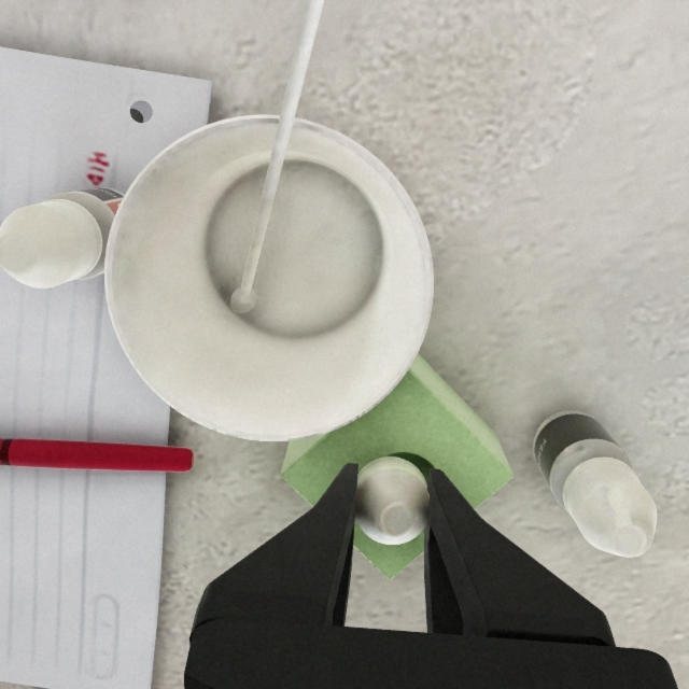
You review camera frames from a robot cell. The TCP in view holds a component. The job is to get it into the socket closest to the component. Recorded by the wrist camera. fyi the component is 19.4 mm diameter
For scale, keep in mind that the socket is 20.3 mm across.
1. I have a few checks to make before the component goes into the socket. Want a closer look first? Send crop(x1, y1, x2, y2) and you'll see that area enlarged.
crop(290, 370, 490, 570)
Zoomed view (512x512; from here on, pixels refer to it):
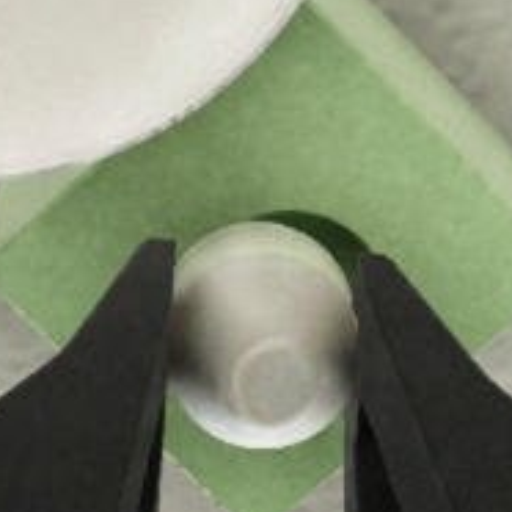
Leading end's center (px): (257,317)
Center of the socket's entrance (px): (289,303)
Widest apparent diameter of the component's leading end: 193 px
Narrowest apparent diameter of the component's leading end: 190 px
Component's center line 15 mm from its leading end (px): (262,351)
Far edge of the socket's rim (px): (295,394)
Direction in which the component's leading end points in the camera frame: [0.03, -0.02, 1.00]
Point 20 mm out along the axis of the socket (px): (297,394)
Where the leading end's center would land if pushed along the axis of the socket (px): (256,301)
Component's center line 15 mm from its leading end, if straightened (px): (261,386)
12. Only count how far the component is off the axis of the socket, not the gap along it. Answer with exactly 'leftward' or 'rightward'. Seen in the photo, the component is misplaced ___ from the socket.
leftward
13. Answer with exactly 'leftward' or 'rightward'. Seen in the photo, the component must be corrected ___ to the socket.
rightward
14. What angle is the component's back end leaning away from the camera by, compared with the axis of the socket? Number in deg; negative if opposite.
-12.8
